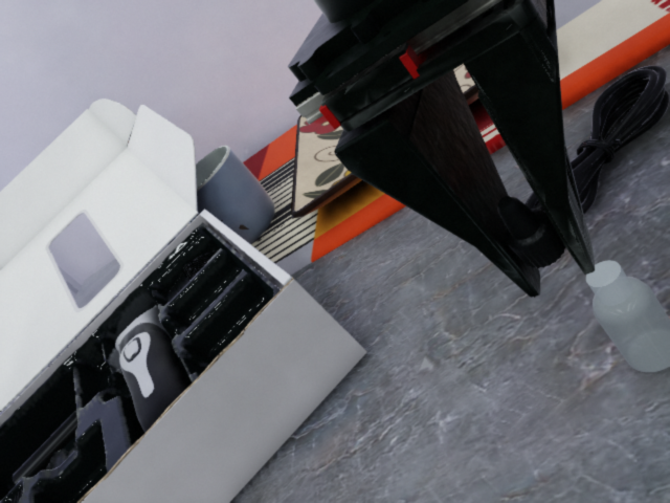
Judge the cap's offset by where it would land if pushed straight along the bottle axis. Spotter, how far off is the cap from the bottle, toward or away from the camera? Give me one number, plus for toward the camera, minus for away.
+2.4 mm

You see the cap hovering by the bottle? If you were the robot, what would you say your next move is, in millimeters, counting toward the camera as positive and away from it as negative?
-2.4 mm

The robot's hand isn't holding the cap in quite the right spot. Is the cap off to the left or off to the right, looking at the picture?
It's off to the left.

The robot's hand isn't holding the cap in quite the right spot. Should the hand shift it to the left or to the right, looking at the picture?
It should shift it to the right.

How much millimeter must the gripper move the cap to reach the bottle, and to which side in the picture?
10.5 mm to the right

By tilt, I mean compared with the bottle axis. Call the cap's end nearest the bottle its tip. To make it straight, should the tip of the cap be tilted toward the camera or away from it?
The tip should be tilted 11° toward the camera.

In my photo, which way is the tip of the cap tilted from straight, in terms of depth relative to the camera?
Away from the camera

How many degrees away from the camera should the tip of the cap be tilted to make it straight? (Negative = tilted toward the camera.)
-11°
